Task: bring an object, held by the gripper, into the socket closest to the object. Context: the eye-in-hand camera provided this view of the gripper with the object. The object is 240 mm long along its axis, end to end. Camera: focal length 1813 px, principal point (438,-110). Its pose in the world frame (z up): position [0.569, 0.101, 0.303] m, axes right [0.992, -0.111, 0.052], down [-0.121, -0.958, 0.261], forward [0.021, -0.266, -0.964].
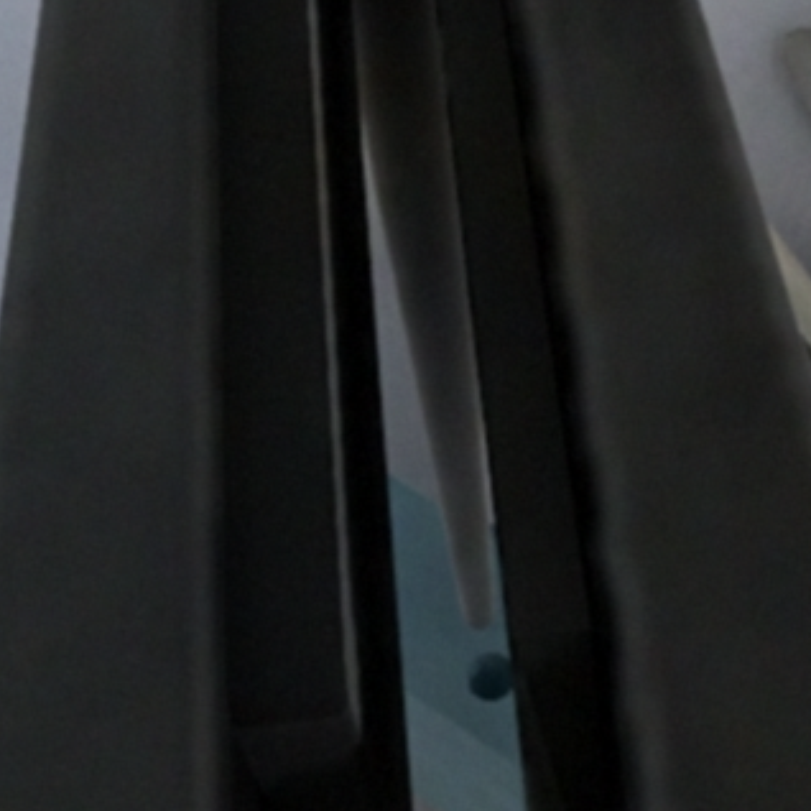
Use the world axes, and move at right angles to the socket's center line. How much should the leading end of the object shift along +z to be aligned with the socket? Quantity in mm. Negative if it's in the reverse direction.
0
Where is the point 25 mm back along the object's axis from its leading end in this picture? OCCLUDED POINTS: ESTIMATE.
(472,566)
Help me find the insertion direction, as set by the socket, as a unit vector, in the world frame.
[0.00, -0.90, -0.44]
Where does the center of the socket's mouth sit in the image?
(490,676)
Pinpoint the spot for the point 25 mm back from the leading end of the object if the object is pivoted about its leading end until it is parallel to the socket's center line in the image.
(467,522)
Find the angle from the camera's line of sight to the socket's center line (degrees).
25
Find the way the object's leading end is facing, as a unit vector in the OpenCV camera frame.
[0.05, 0.57, 0.82]
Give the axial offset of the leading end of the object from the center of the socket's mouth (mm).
19
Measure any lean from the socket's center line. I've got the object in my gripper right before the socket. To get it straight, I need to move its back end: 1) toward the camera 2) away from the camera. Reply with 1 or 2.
2
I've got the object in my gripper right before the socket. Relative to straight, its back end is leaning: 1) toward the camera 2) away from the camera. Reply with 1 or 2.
1
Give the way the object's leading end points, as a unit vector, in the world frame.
[0.00, -0.77, -0.64]
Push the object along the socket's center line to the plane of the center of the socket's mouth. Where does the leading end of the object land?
(487,677)
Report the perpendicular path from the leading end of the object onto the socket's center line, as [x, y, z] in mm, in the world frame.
[0.5, 0.0, -0.1]
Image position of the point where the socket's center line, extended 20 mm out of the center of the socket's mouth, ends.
(482,610)
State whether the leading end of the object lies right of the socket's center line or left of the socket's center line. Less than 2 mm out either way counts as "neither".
neither
